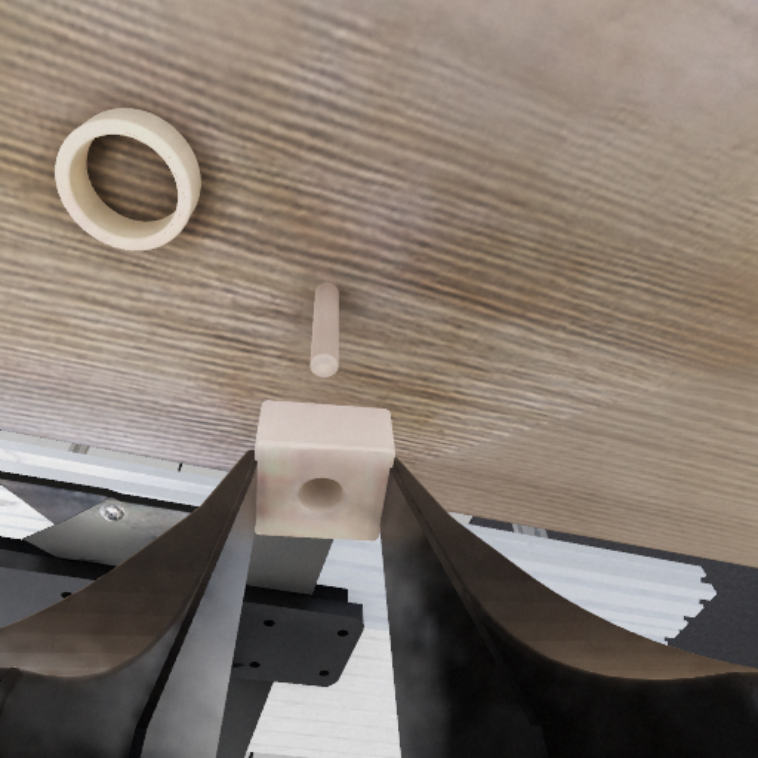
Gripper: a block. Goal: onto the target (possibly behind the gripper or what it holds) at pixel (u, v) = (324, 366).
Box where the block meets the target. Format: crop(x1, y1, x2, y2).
crop(190, 240, 440, 490)
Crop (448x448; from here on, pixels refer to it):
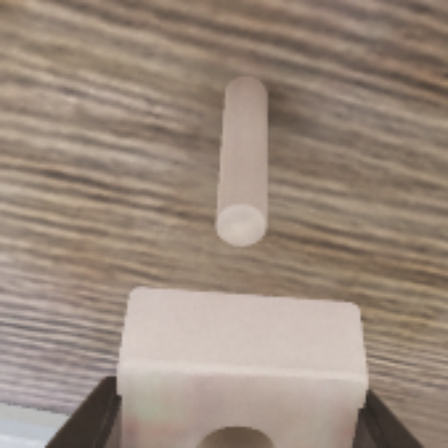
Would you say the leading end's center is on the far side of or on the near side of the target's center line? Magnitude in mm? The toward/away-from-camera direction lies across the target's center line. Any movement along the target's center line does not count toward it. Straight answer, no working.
Near side, 3.8 mm
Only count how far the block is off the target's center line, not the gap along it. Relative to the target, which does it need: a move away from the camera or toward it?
away
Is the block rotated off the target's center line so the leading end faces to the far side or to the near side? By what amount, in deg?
Far side, 1°
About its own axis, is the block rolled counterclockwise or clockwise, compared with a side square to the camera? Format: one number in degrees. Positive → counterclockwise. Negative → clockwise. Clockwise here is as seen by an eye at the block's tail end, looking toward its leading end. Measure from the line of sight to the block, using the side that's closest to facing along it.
-4
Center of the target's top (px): x=241, y=226
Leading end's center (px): x=238, y=377
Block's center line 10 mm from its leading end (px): x=236, y=428
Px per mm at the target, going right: 5.9
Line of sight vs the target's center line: 34°
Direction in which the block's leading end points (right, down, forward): [-0.06, -0.56, 0.83]
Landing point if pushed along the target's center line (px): x=244, y=207
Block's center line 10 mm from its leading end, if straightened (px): x=236, y=429
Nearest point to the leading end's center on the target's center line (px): x=234, y=398
